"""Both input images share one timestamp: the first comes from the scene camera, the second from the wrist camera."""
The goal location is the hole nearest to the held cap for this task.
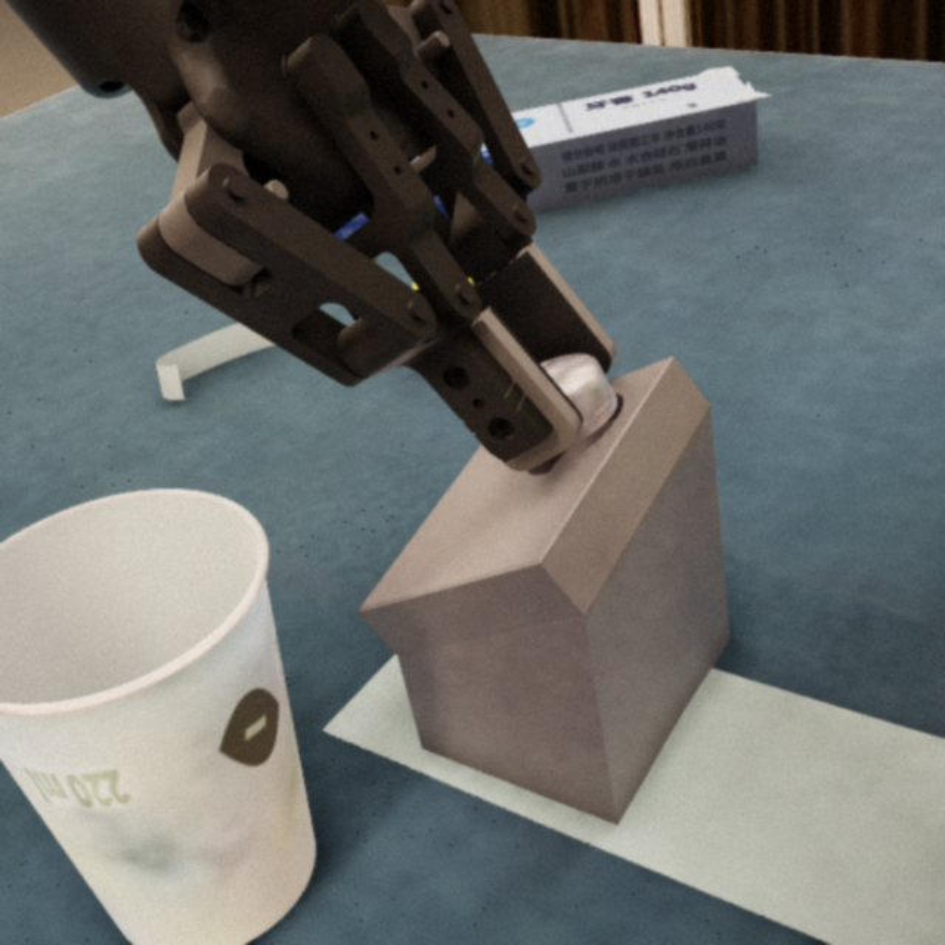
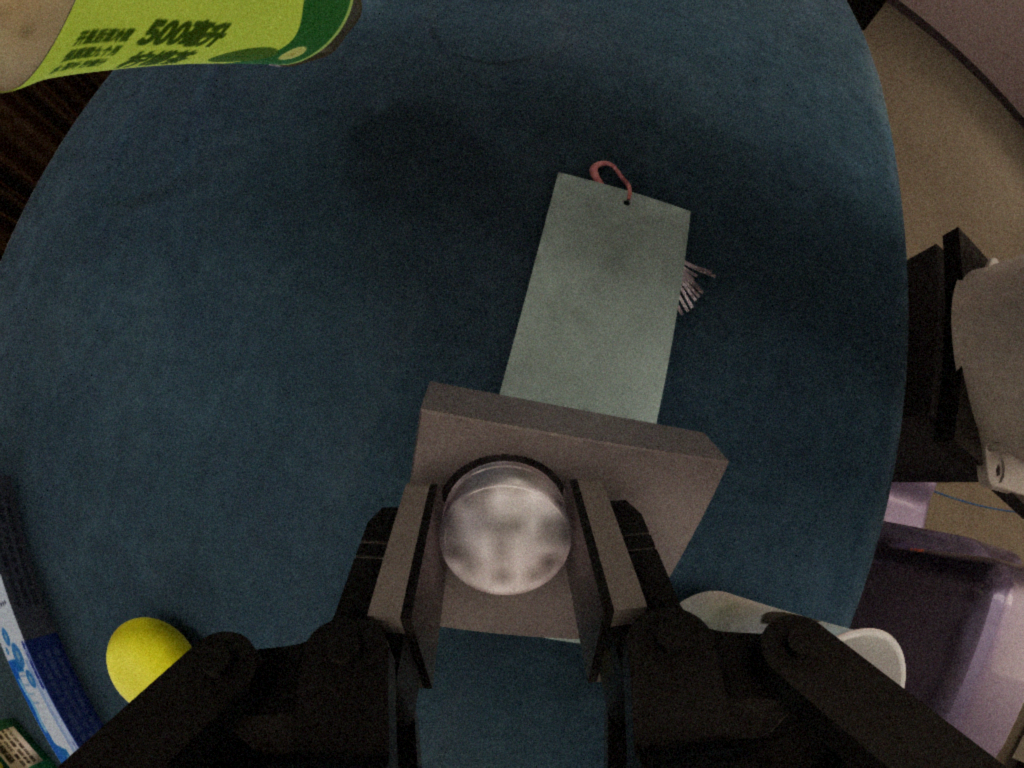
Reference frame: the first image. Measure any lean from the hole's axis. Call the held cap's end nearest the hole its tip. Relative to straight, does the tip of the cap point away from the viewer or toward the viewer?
away
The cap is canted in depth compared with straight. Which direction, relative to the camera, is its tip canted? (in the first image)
Away from the camera
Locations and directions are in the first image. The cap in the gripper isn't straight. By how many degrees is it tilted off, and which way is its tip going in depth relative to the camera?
7°, tip away from the camera
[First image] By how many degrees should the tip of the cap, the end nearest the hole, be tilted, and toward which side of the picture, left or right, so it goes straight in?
12° to the right
